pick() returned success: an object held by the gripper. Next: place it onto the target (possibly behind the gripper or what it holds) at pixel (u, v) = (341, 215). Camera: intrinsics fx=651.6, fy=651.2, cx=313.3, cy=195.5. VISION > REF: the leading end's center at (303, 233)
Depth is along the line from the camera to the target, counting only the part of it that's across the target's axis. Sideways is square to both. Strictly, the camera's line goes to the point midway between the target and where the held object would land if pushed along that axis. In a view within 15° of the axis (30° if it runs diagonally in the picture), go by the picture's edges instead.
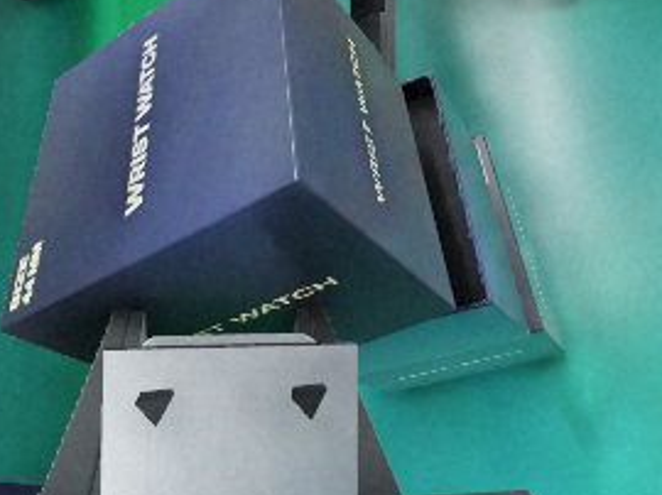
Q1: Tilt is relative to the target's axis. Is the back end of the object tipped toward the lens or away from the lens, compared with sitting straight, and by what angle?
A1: Away from the lens, 14°
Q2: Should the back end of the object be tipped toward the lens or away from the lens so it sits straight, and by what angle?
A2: Toward the lens, 14°
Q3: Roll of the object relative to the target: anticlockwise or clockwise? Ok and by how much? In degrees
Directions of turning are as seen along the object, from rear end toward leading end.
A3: Anticlockwise, 4°
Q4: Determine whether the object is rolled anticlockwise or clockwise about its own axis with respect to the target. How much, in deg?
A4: Anticlockwise, 4°
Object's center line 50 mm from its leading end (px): (202, 159)
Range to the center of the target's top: 23.4 cm
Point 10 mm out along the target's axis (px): (329, 206)
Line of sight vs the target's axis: 30°
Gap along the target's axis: 15 mm
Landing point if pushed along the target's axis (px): (322, 245)
